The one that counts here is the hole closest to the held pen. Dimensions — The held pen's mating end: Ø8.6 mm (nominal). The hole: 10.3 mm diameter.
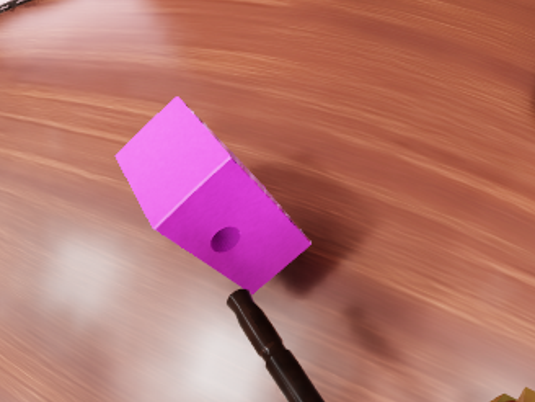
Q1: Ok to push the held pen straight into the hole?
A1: Not yet. Swing the held pen's rear end 7° to the near side, pivoting on its leading end. Move the held pen 6.7 mm right and 5.5 mm to the near side. Then guide it straight in.

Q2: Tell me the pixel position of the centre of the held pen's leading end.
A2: [236, 296]

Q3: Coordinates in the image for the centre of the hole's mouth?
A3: [225, 239]

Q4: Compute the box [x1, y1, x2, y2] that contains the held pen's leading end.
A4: [224, 286, 248, 305]

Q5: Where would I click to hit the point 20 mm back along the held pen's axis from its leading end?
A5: [270, 348]

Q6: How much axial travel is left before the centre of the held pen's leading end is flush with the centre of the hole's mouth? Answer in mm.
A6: 16.6 mm

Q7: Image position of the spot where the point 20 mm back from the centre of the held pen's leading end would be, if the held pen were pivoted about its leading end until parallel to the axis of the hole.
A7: [268, 345]

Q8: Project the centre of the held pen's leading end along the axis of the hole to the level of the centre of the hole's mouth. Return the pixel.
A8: [214, 260]

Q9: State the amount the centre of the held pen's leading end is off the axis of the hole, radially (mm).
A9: 8.6
